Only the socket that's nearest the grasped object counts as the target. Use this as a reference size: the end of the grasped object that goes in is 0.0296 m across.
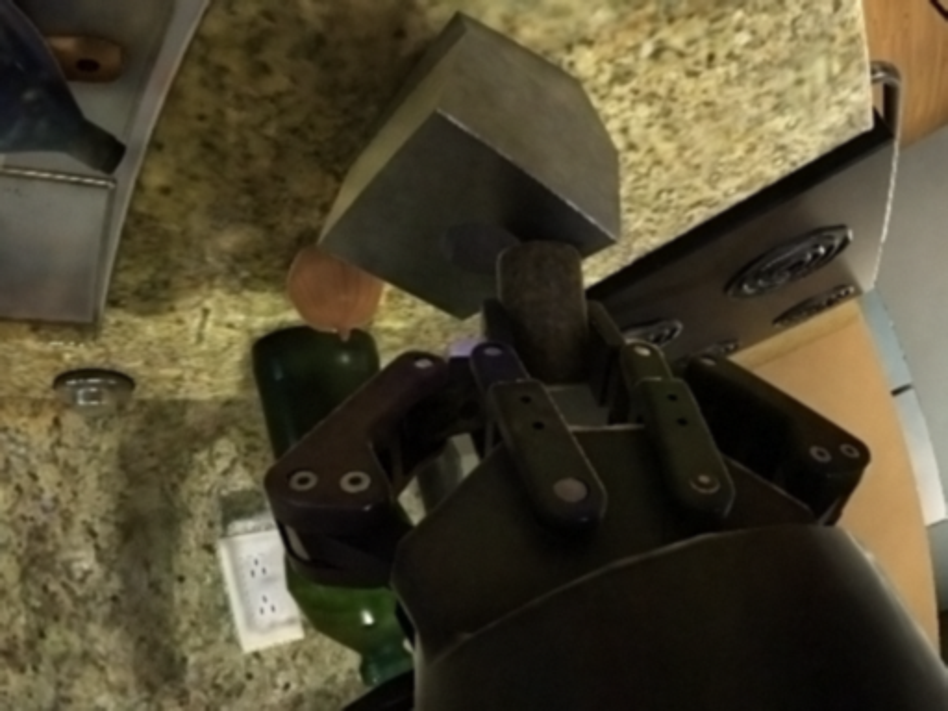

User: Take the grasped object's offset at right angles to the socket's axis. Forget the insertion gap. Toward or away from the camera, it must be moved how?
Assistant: Away from the camera
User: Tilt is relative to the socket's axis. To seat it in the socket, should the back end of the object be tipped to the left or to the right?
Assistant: left
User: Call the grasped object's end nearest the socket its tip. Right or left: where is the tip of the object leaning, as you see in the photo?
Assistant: left
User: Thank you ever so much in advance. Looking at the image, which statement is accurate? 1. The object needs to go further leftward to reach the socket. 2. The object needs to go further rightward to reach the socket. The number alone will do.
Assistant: 1
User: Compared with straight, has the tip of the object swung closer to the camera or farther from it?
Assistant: closer
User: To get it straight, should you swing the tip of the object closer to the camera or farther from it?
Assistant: farther
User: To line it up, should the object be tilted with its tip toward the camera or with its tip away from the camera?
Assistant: Tilt it 16° with its tip away from the camera.
